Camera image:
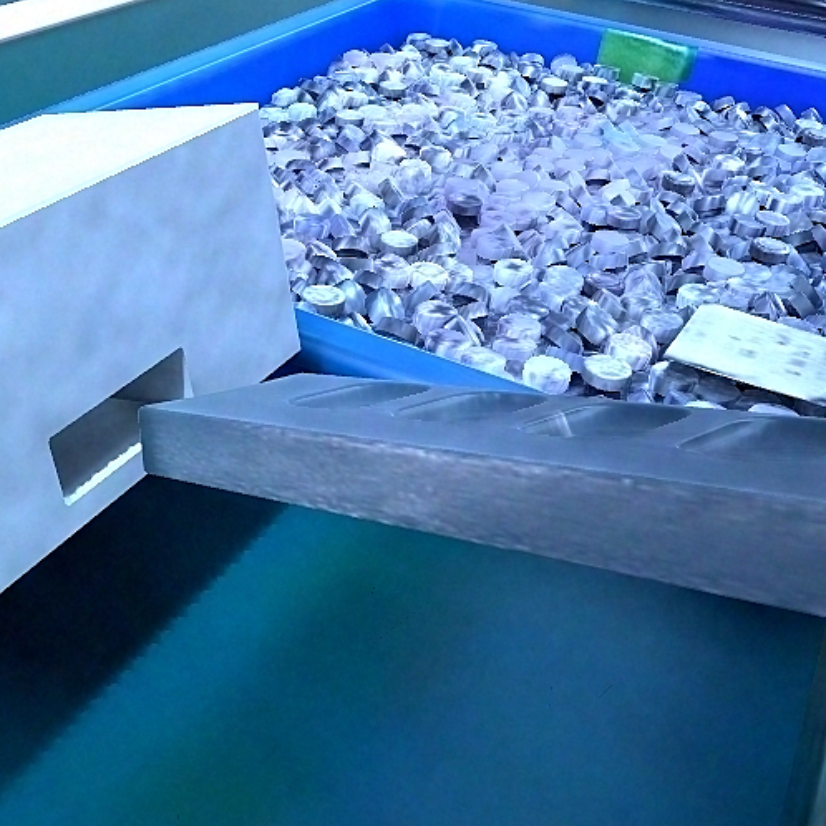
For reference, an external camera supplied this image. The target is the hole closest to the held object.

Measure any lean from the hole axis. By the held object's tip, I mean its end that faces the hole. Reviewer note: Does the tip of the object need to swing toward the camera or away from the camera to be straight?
The tip needs to swing 15° toward the camera.

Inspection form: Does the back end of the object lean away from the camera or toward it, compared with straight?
The back end leans 15° toward the camera.

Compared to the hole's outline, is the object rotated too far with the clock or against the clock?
with

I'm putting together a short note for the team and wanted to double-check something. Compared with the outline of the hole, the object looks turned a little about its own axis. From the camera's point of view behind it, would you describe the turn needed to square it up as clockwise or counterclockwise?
Counterclockwise

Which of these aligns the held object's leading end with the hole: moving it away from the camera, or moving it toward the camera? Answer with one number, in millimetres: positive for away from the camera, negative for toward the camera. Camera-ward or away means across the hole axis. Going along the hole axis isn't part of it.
2

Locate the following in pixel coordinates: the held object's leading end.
(226, 419)

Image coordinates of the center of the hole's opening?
(127, 421)

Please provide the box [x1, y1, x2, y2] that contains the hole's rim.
[47, 345, 195, 507]

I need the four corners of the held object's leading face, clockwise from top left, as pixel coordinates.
(136, 406), (301, 372), (306, 431), (142, 473)

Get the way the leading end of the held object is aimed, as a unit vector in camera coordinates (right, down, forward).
[-0.68, -0.06, 0.73]

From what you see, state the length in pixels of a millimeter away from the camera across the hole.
3.9

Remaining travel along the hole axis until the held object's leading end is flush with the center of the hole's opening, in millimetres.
21 mm

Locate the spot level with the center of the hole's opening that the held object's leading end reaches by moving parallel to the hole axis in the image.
(123, 407)

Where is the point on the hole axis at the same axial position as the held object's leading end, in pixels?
(230, 435)
